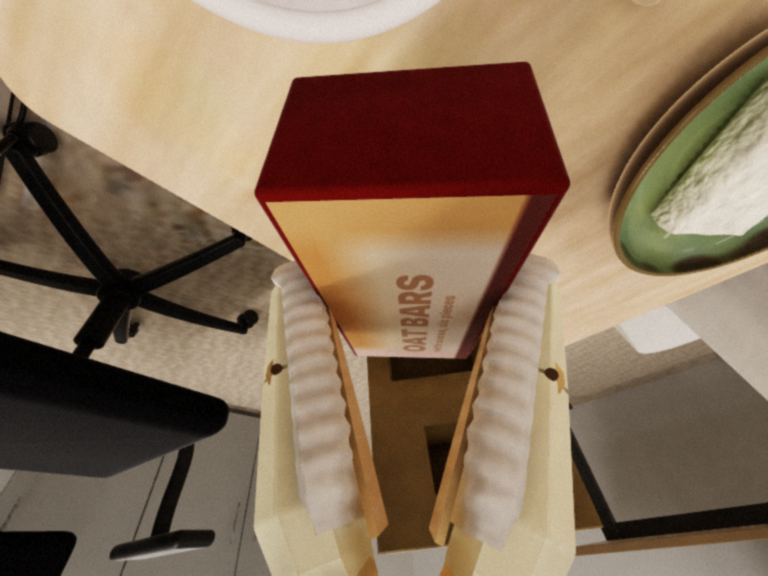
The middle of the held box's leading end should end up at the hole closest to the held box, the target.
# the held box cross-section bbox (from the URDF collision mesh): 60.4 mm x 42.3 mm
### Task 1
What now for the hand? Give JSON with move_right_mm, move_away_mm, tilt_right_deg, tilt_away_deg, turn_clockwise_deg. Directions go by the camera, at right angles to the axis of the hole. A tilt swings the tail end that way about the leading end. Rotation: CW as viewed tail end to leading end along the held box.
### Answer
{"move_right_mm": 13.8, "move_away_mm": 4.5, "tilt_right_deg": -2, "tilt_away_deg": 13, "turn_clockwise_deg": -9}
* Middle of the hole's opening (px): [433, 343]
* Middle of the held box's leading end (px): [410, 321]
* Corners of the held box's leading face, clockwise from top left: [360, 288], [462, 288], [467, 359], [354, 356]
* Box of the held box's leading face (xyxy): [354, 288, 467, 359]
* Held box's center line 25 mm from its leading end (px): [409, 302]
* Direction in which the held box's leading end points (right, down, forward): [0.09, 0.47, 0.88]
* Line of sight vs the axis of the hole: 31°
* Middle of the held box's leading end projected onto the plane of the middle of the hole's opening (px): [412, 349]
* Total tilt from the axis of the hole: 13°
